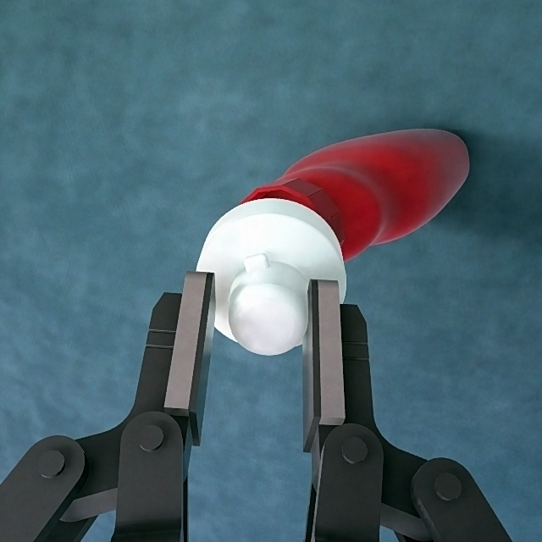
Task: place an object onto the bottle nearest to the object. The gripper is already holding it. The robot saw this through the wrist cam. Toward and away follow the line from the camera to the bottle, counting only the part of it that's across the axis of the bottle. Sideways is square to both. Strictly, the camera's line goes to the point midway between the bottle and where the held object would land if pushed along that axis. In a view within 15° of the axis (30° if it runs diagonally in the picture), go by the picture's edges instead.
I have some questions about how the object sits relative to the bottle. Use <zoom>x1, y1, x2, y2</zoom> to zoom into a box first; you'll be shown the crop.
<zoom>120, 100, 440, 420</zoom>
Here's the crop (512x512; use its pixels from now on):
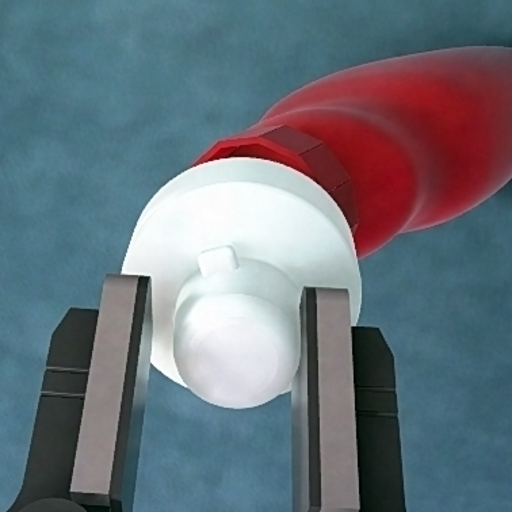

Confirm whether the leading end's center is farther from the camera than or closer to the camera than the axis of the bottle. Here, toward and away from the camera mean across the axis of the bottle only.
Closer

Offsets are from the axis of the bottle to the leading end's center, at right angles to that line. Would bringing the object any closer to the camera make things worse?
Yes

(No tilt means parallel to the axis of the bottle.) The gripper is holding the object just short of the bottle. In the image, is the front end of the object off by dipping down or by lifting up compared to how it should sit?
up

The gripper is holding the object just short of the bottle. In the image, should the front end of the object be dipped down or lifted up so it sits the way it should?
down

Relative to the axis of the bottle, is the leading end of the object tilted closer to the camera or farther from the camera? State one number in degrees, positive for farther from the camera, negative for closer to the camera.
+18.3

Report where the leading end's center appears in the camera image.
x=242, y=264

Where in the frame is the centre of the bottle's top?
x=253, y=222

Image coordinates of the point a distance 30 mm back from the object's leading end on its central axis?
x=237, y=342

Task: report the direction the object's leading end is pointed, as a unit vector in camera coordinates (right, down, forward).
[0.03, -0.42, 0.91]

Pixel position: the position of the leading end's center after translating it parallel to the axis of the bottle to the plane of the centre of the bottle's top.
x=288, y=233

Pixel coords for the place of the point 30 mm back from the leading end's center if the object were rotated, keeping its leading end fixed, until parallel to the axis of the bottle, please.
x=157, y=321

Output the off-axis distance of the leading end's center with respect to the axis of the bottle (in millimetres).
8.2 mm

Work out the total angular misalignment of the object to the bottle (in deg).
25.9°
